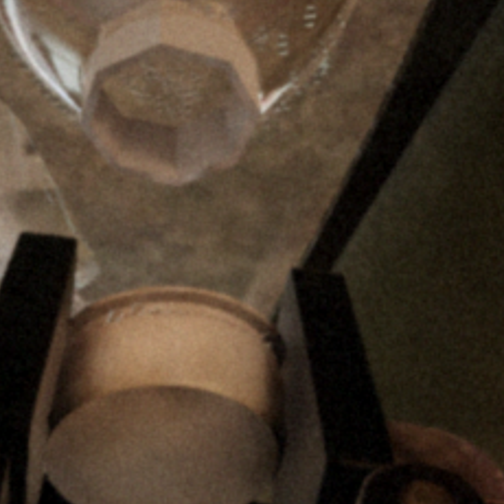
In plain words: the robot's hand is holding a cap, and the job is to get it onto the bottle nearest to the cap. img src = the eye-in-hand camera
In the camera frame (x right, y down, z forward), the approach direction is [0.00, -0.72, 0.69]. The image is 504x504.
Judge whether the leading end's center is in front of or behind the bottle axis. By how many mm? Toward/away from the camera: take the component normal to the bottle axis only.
Behind, 13.7 mm

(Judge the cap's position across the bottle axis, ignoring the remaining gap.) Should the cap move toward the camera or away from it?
toward

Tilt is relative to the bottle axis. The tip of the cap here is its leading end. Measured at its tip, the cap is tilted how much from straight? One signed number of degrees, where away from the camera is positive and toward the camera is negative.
+5.4°

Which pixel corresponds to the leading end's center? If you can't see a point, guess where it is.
[167, 371]

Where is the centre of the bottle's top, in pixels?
[168, 119]

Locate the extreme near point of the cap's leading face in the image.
[168, 282]

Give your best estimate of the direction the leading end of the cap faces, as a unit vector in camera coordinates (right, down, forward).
[-0.02, -0.65, 0.76]

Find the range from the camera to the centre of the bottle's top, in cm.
13.6 cm

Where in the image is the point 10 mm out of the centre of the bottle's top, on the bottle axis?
[168, 168]

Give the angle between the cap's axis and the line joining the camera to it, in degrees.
48.2 degrees

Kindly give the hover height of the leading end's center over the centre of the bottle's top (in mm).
32.5 mm

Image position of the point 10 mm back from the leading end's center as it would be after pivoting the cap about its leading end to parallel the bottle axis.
[166, 441]

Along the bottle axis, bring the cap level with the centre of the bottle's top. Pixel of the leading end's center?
[169, 192]
